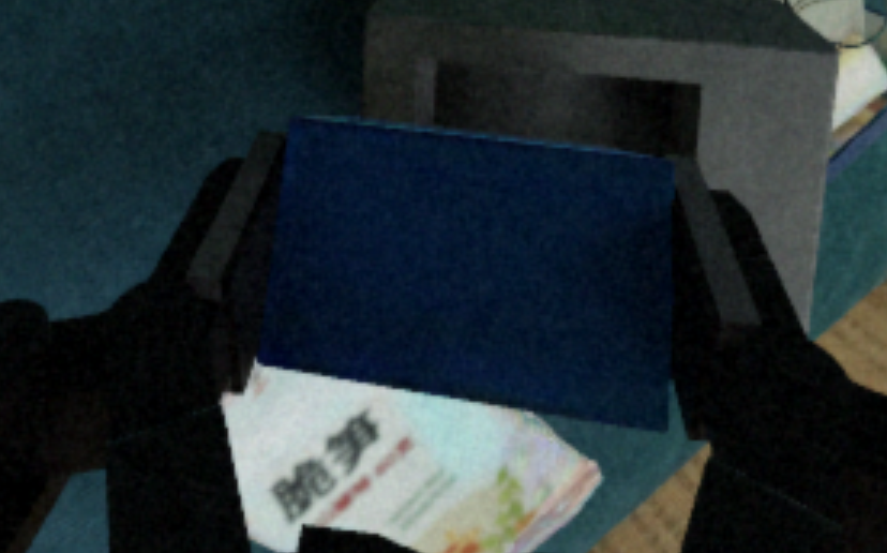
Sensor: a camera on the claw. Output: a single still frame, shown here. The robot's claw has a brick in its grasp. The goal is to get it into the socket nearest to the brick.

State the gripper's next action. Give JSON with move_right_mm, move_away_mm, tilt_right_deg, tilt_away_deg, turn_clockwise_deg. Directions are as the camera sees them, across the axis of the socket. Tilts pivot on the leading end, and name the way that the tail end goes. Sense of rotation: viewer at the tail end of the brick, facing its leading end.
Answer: {"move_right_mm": 18.1, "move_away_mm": -12.1, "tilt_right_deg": -3, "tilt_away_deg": 23, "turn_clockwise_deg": -2}
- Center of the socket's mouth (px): (548, 154)
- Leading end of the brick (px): (463, 213)
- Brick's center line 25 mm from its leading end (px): (462, 228)
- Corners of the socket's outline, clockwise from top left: (414, 58), (702, 84), (687, 254), (410, 217)
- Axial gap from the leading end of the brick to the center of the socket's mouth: 14.0 mm
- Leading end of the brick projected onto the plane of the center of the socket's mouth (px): (470, 185)
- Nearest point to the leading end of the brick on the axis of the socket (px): (547, 180)
